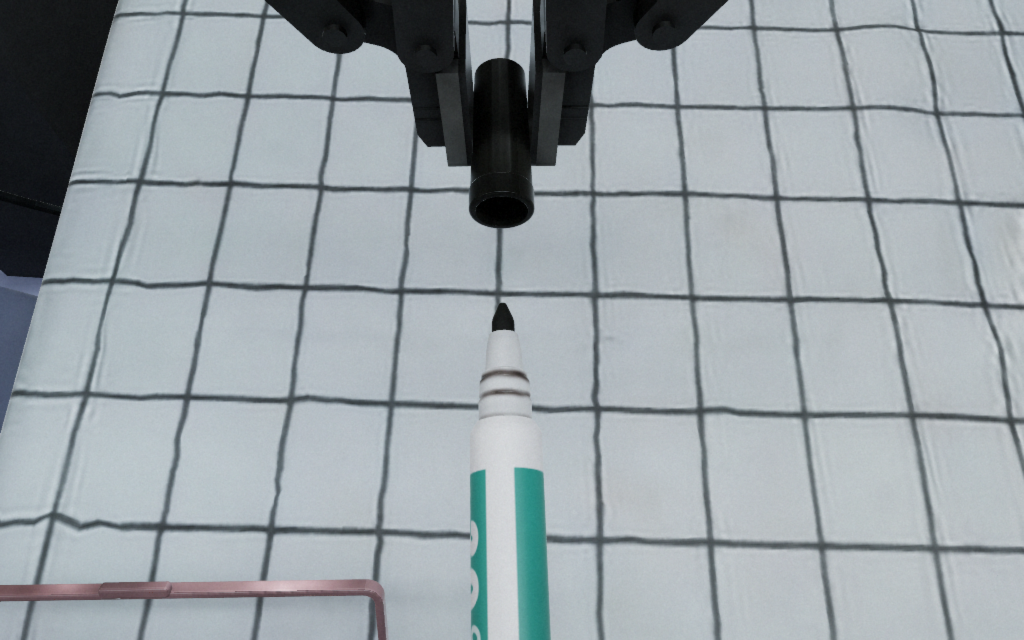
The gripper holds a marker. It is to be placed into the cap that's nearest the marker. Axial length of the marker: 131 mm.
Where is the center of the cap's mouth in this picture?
(501, 211)

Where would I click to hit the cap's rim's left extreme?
(475, 212)

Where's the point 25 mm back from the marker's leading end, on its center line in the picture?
(505, 405)

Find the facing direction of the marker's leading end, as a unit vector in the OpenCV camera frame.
[-0.03, -0.93, 0.37]

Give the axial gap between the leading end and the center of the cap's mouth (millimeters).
23

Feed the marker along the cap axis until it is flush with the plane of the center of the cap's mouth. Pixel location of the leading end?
(501, 220)

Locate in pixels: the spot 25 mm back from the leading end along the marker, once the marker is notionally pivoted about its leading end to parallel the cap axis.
(503, 402)

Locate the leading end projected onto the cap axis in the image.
(502, 295)

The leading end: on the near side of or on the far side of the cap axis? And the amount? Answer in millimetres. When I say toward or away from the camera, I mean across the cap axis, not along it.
4 mm to the far side

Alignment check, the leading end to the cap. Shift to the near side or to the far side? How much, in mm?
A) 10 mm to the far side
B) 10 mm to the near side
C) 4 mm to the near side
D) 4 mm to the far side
C

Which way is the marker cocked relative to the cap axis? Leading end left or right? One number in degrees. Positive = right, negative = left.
-1

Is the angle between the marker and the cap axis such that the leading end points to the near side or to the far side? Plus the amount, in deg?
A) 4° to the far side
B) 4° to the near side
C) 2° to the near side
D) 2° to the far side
B

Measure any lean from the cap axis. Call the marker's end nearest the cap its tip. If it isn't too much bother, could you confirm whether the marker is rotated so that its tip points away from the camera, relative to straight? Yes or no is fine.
No
